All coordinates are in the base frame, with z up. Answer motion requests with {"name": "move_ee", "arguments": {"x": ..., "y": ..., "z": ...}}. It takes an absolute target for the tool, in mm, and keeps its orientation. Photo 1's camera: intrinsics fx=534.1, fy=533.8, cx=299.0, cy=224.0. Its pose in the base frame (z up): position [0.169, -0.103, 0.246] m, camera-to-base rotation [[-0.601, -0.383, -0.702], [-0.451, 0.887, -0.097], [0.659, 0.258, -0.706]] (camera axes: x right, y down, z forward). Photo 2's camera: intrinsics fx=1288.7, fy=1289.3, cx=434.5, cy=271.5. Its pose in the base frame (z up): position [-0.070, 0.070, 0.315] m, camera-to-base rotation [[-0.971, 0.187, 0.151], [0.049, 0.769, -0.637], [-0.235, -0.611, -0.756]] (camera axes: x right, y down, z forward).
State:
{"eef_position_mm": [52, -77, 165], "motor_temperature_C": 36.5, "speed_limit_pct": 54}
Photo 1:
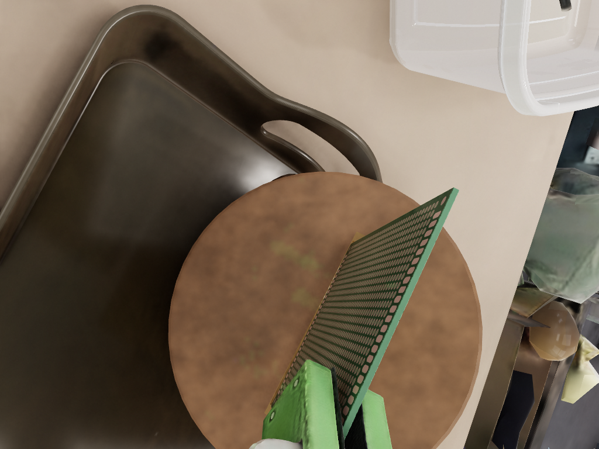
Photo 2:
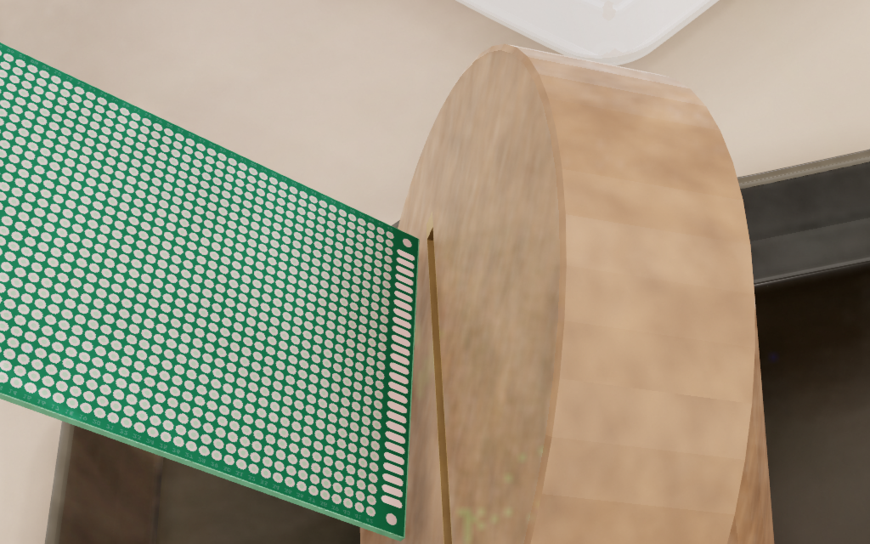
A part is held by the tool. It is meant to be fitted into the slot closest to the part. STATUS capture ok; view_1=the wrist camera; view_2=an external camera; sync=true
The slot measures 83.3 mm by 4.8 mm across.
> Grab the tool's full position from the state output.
[52, -77, 165]
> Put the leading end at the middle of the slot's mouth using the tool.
{"name": "move_ee", "arguments": {"x": 47, "y": -77, "z": 162}}
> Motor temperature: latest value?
36.5 C
